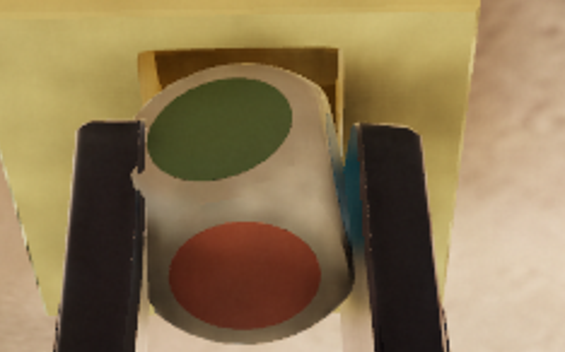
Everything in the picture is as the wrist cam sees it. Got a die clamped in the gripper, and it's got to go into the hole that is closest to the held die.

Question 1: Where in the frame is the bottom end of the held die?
(241, 135)
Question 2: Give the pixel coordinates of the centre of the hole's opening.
(243, 113)
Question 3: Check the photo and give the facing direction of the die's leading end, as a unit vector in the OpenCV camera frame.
[-0.01, -0.59, 0.81]
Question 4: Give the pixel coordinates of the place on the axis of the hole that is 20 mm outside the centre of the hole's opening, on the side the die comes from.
(240, 268)
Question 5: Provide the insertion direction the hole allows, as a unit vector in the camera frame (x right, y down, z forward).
[0.01, -0.75, 0.66]
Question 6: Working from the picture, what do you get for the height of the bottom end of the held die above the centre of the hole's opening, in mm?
3
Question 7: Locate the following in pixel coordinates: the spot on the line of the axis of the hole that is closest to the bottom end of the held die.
(242, 135)
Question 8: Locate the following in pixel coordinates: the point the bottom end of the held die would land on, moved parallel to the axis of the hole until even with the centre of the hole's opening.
(241, 112)
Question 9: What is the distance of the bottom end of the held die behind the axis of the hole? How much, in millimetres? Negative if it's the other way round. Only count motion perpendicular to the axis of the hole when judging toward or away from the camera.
0
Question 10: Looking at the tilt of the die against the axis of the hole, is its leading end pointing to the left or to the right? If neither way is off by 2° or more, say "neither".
neither
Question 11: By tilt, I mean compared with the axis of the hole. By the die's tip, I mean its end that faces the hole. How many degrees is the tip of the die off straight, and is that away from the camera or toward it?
12°, away from the camera
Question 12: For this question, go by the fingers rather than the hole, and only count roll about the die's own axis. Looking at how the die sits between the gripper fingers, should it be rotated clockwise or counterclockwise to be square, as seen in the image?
Clockwise
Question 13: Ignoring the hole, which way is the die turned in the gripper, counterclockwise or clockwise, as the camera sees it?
It's turned counterclockwise in the gripper.
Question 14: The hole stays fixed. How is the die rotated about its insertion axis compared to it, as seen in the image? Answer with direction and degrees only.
counterclockwise 11 degrees
